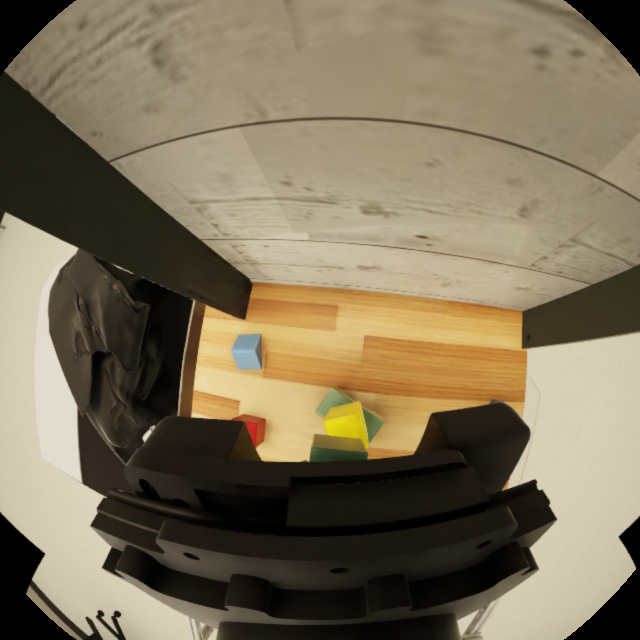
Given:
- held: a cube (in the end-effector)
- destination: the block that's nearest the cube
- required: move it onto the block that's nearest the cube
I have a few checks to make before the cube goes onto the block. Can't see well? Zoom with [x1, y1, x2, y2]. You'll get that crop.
[260, 390, 390, 520]
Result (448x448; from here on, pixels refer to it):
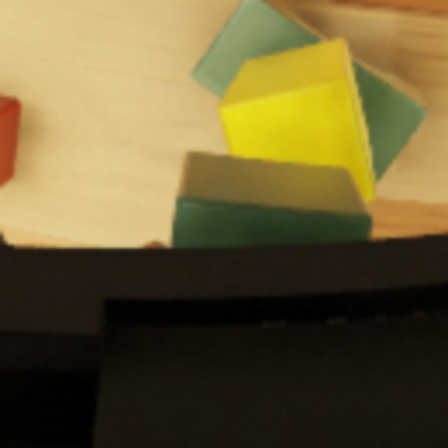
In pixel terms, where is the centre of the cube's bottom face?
[257, 234]
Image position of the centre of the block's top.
[296, 154]
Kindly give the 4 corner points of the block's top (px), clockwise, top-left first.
[215, 105], [347, 75], [377, 200], [246, 228]
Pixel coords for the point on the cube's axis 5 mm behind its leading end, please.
[258, 243]
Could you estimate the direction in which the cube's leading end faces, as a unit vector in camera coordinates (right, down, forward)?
[0.02, 0.16, 0.99]
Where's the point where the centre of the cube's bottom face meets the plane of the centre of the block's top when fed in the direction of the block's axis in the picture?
[272, 179]
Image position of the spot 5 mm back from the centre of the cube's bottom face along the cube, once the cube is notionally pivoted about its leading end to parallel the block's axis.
[255, 243]
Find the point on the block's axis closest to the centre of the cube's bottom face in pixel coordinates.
[287, 205]
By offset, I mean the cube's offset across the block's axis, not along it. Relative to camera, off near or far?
Far
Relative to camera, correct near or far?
Near
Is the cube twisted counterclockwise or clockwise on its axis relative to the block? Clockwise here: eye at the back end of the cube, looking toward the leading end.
clockwise
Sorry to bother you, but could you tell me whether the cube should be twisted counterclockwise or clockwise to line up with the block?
Counterclockwise
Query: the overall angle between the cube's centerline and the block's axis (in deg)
7°
